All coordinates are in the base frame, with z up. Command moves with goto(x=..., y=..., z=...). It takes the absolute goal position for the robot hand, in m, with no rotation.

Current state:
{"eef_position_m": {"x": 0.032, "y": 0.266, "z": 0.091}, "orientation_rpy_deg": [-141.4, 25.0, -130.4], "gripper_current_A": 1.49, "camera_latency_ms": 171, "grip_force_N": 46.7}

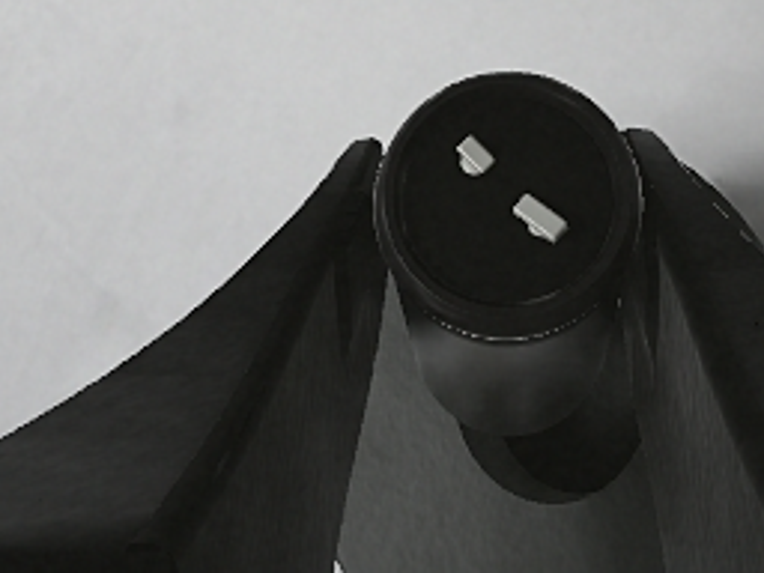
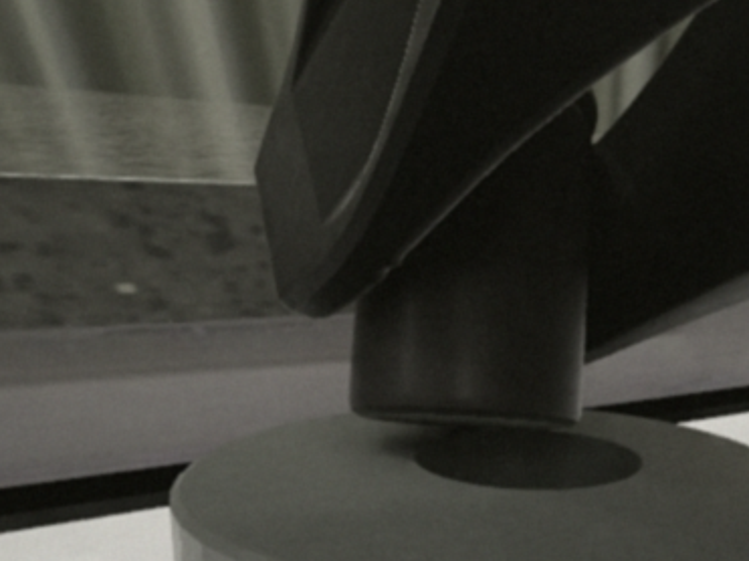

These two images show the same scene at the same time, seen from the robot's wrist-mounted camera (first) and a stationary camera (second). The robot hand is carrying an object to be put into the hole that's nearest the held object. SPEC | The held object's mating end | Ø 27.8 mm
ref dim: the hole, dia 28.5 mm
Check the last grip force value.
46.7 N
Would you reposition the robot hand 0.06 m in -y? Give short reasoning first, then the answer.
Now at {"x": 0.032, "y": 0.266, "z": 0.091}
Move by {"x": 0.000, "y": -0.060, "z": 0.000}
x: 0.032 + 0.000 = 0.032
y: 0.266 - 0.060 = 0.206
z: 0.091 + 0.000 = 0.091
Answer: goto(x=0.032, y=0.206, z=0.091)
